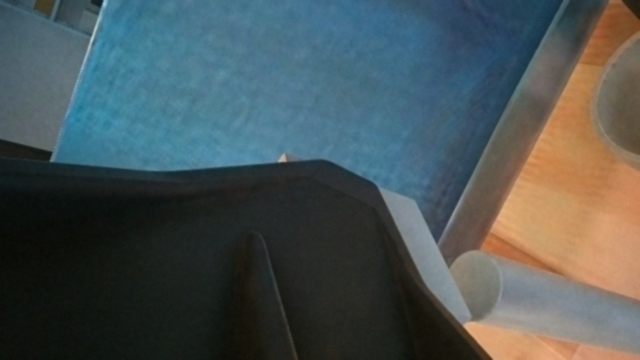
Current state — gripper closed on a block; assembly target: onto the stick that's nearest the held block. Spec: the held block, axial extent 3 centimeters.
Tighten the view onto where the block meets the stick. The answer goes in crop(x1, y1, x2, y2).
crop(330, 80, 610, 360)
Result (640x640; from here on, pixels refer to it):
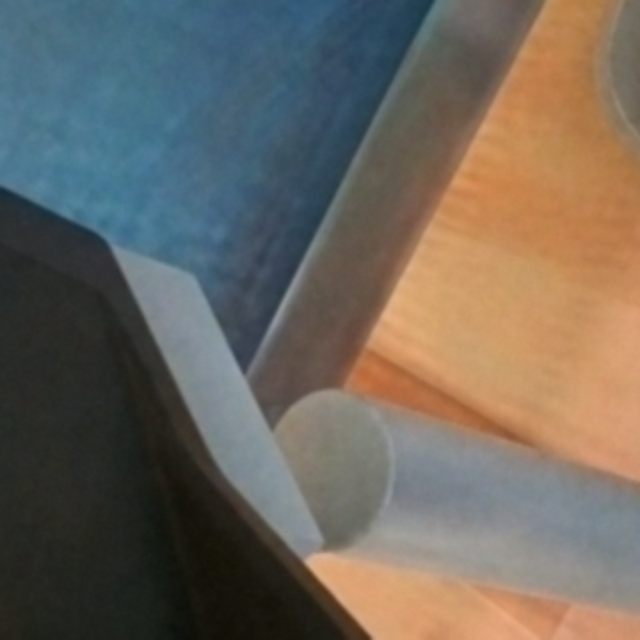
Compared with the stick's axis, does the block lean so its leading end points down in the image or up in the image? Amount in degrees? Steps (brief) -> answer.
Leading end at [145, 497]
10 mm back along its center line: [50, 475]
If it were straight, that would be at [52, 477]
The difference has a component of 1.5 px up in the image
At about 12.77 px/mm, that's 1.5 / 12.77 = 0.1 mm
Its rear end leans asin(0.1 / 10) = 1° that way, so its leading end points down in the image
Answer: Down, 1 degree
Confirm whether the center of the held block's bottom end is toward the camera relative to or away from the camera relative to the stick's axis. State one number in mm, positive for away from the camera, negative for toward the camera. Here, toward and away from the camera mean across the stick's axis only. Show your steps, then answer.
Leading end at [145, 497], stick at [323, 468]
Gap along the axis ≈ 18.1 mm
Pushed straight on, it lands at [291, 528]
Its miss has a component of 20.6 px away from the camera
Scale that way ≈ 8.7 px/mm
Offset = 20.6 / 8.7 = 2.4 mm
Answer: +2.4
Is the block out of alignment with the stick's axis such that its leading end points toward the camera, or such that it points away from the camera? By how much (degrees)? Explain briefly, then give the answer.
Leading end at [145, 497]
10 mm back along its center line: [50, 475]
If it were straight, that would be at [52, 477]
The difference has a component of 2.0 px away from the camera
At about 7.55 px/mm, that's 2.0 / 7.55 = 0.3 mm
Its rear end leans asin(0.3 / 10) = 2° that way, so its leading end points toward the camera
Answer: Toward, 2 degrees
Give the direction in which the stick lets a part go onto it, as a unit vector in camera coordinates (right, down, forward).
[0.82, 0.28, 0.49]
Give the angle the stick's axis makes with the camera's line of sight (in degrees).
40 degrees
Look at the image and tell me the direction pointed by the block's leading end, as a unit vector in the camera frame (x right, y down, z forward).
[0.83, 0.29, 0.47]
